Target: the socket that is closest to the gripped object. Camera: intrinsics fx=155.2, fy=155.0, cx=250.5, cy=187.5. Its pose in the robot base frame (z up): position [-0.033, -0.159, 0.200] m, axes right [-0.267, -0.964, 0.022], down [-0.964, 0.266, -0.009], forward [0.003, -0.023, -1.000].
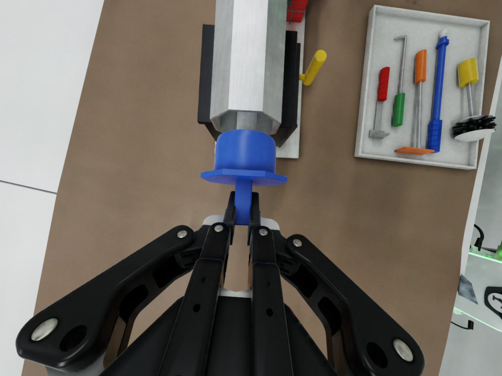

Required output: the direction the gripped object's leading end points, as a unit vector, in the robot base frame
[0.95, -0.31, -0.07]

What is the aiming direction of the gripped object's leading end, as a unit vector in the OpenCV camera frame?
[0.05, -1.00, 0.08]

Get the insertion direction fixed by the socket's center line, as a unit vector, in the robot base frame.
[0.95, -0.32, 0.00]

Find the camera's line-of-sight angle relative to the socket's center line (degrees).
68°

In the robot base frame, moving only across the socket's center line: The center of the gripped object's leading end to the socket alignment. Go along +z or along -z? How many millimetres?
-z, 11 mm

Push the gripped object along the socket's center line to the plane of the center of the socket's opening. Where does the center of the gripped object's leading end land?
(247, 121)

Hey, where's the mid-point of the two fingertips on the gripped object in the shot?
(243, 201)

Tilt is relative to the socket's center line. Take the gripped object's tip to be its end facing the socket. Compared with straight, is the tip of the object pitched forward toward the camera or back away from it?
The tip is pitched back away from the camera.

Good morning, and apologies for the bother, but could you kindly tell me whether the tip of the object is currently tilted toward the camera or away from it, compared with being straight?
Away

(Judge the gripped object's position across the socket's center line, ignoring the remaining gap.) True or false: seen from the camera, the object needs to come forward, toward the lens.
False

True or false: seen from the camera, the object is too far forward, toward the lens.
True

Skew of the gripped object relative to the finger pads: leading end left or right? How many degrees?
left, 3°

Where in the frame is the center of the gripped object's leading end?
(246, 141)

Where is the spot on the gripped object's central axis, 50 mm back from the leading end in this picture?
(243, 203)

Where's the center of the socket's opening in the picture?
(245, 127)

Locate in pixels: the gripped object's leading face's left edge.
(217, 140)

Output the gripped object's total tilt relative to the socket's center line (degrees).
4°
